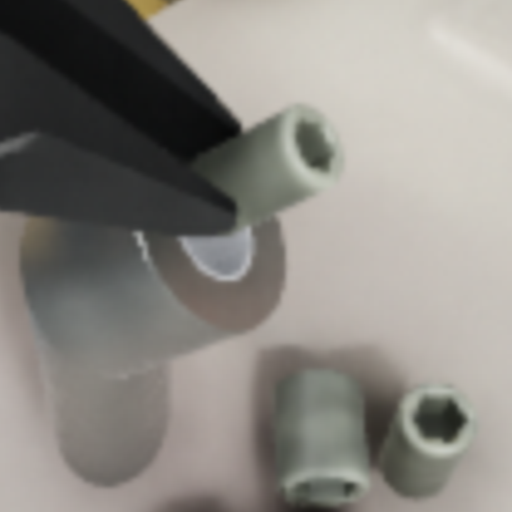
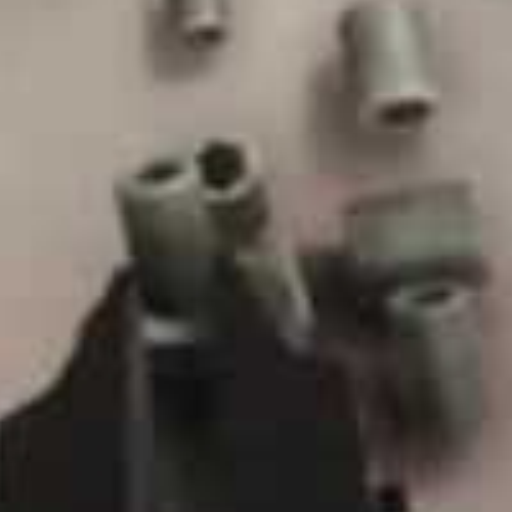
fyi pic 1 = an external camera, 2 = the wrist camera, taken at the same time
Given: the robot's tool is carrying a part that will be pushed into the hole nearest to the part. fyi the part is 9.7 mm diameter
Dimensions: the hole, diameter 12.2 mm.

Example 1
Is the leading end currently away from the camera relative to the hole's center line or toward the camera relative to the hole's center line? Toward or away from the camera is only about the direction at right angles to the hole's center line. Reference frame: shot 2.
toward
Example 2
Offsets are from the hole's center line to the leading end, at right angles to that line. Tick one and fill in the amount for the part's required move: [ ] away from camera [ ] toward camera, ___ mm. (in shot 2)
Away from camera, 5 mm
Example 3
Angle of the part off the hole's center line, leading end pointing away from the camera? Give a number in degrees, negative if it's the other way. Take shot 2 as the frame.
2
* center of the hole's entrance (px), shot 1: (214, 228)
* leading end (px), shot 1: (209, 198)
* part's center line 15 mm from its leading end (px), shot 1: (305, 149)
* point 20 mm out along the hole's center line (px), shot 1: (345, 168)
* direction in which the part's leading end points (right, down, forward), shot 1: [-0.64, 0.29, 0.71]
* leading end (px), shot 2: (182, 301)
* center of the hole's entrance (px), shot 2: (184, 315)
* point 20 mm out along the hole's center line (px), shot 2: (150, 159)
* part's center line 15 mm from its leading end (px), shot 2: (158, 183)
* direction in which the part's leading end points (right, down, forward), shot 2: [0.18, 0.93, 0.31]
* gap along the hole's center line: 5 mm
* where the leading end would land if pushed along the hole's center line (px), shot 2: (190, 337)
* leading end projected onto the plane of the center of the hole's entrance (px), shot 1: (182, 212)
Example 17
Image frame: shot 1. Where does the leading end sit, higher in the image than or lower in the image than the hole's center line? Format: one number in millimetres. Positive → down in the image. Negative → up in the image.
-3
